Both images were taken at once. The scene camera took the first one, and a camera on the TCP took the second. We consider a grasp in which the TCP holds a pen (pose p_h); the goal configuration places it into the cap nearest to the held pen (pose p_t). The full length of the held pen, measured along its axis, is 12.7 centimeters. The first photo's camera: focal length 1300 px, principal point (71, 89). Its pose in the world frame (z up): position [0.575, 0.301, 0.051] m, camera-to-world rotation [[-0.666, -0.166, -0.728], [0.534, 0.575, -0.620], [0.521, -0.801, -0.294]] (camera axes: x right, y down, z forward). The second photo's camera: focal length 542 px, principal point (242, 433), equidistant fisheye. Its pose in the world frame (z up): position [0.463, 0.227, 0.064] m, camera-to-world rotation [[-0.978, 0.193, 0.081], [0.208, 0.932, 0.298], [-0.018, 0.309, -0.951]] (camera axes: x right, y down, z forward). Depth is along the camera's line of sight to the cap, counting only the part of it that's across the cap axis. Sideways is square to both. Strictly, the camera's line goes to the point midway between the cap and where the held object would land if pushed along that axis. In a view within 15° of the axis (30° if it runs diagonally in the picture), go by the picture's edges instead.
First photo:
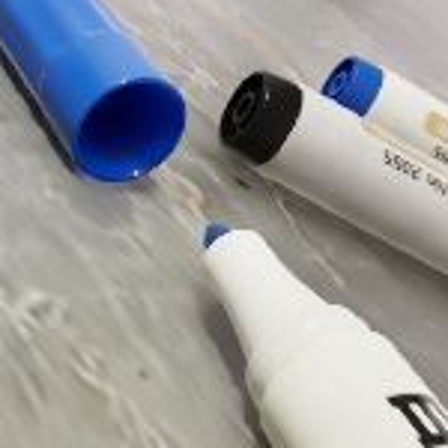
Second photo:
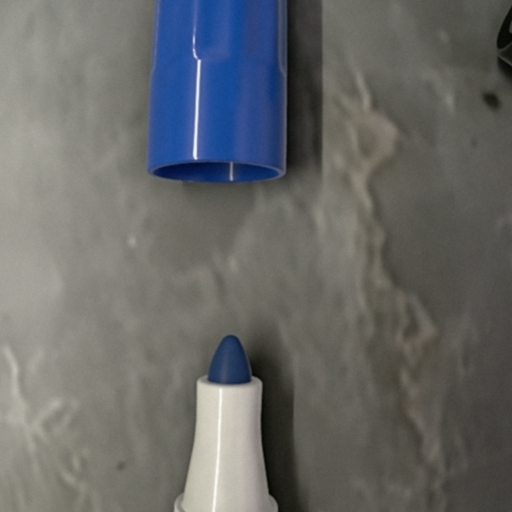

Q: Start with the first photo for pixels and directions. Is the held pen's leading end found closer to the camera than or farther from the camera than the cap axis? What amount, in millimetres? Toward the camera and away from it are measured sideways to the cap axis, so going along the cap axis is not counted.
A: Farther, 1.6 mm
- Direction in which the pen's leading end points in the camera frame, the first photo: [-0.35, -0.52, 0.78]
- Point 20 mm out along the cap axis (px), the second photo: (213, 363)
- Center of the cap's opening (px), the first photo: (130, 131)
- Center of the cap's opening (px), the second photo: (216, 172)
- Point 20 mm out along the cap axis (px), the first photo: (211, 241)
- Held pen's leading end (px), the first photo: (210, 226)
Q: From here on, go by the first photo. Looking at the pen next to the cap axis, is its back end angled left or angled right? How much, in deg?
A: Left, 1°
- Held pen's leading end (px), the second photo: (230, 334)
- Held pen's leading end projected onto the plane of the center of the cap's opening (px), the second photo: (233, 173)
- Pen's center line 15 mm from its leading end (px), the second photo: (227, 468)
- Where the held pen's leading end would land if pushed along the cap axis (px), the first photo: (142, 135)
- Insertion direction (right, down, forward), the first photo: [-0.37, -0.52, 0.77]
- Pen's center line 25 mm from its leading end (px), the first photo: (335, 398)
